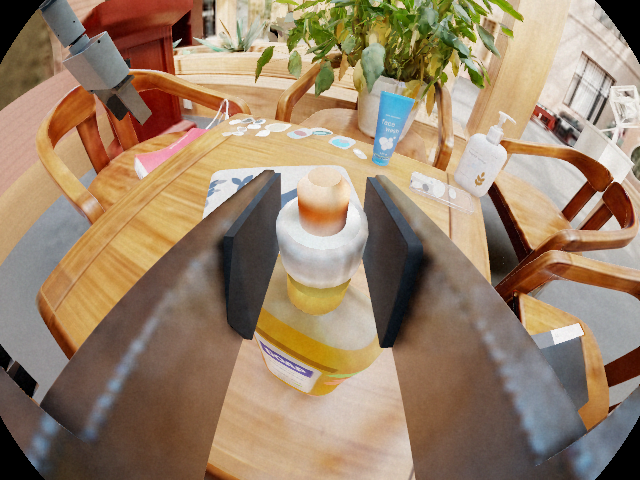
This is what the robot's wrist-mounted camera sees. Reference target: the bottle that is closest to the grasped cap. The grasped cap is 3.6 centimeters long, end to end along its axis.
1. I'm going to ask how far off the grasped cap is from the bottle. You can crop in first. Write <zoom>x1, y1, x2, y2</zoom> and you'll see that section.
<zoom>230, 110, 430, 310</zoom>
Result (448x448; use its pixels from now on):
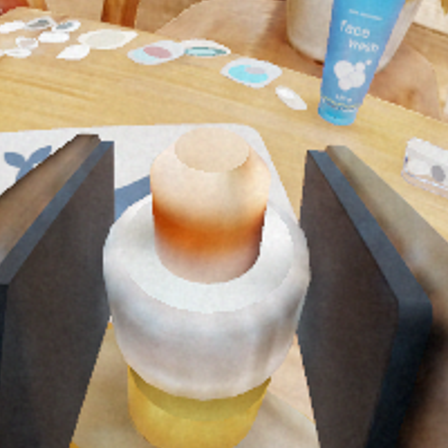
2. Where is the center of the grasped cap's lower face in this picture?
(204, 318)
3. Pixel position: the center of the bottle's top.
(201, 356)
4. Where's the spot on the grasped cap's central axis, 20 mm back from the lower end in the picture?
(208, 238)
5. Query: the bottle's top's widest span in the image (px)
147
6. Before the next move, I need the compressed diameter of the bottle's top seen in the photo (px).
121
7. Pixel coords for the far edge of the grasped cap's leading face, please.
(216, 252)
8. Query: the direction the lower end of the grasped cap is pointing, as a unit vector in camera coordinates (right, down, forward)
[-0.02, 0.62, 0.79]
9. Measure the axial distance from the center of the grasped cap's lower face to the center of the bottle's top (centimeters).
0.38
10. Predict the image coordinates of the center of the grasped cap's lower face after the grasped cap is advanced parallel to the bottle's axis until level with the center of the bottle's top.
(202, 331)
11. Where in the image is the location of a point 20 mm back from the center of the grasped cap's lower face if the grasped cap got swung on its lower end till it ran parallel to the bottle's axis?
(219, 235)
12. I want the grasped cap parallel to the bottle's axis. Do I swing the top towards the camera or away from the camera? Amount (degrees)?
3 degrees away
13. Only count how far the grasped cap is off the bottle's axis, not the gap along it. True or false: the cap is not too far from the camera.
False
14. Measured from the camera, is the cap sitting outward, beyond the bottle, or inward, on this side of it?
Outward
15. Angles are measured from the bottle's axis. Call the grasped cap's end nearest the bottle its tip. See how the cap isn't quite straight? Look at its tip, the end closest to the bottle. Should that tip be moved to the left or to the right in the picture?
Left
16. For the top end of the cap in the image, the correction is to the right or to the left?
right
